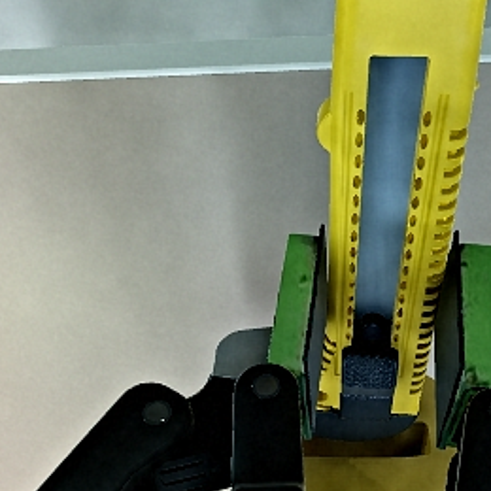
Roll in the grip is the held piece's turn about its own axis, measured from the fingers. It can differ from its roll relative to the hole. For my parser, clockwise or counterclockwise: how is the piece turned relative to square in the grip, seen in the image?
counterclockwise

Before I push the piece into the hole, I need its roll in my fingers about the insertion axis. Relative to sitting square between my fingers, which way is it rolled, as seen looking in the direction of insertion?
Counterclockwise

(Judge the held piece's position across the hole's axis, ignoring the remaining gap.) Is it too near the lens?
Yes

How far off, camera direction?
1.5 mm too close to the camera.

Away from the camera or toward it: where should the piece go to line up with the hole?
Away from it

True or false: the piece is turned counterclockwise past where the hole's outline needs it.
False

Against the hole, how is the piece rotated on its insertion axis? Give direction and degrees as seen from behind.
Clockwise 4°

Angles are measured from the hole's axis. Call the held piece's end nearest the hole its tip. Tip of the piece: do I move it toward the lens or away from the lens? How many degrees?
Toward the lens, 14°

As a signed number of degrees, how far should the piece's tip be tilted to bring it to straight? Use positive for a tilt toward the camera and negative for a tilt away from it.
+14°

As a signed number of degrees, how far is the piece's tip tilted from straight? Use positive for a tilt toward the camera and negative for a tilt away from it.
-14°

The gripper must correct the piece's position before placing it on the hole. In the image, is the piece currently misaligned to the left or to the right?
To the left

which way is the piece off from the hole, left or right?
left
